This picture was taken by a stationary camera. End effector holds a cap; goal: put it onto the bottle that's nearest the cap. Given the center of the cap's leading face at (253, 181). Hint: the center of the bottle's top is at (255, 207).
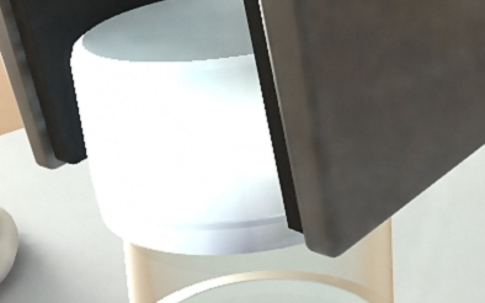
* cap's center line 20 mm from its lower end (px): (231, 21)
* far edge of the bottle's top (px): (252, 157)
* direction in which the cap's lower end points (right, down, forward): [0.12, 0.94, 0.31]
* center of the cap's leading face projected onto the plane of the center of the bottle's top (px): (255, 207)
